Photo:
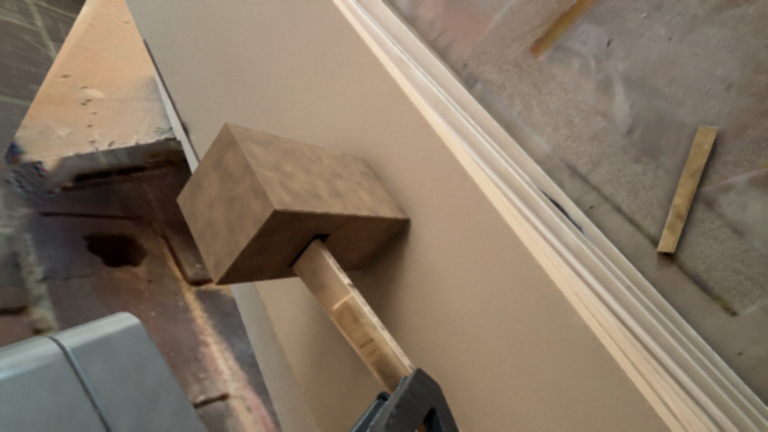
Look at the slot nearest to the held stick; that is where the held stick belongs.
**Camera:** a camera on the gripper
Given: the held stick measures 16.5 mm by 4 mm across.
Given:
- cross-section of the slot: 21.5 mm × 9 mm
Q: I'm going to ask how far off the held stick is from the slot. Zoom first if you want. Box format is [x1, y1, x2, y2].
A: [230, 220, 420, 410]
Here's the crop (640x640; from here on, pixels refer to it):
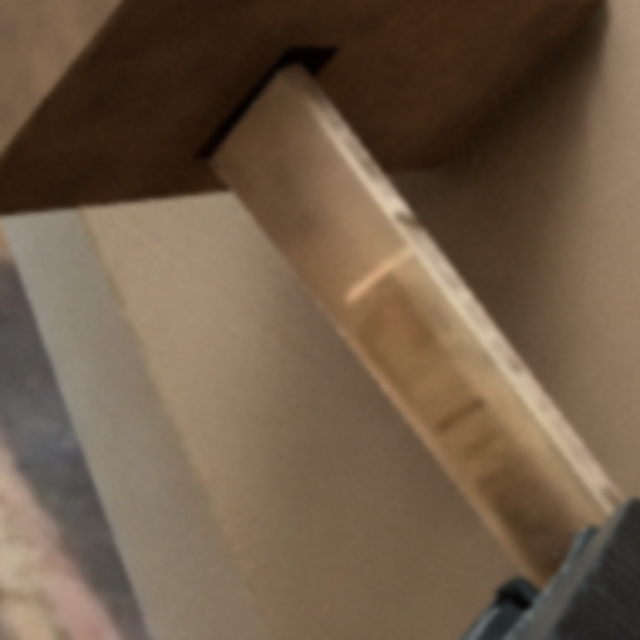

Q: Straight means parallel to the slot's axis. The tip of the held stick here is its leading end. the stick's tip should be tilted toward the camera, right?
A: no

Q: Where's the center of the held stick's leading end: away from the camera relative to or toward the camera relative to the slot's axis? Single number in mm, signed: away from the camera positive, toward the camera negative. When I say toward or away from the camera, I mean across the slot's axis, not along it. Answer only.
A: -6.1

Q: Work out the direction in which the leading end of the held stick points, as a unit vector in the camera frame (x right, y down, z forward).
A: [-0.63, -0.76, 0.15]

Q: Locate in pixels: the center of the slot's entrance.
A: [265, 103]

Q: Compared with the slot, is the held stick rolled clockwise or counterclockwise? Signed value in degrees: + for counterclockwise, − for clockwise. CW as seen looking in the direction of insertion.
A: 1.7

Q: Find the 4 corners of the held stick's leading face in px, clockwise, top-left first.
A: [279, 67], [300, 59], [222, 139], [201, 149]

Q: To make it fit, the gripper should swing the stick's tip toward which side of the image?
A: Right

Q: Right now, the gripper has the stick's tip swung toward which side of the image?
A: Left

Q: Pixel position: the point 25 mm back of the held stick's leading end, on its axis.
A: [382, 275]

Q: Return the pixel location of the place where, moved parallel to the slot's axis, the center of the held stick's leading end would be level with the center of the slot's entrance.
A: [242, 91]

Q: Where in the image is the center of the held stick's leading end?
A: [250, 104]

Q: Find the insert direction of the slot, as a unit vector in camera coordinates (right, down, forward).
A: [-0.53, -0.75, 0.40]
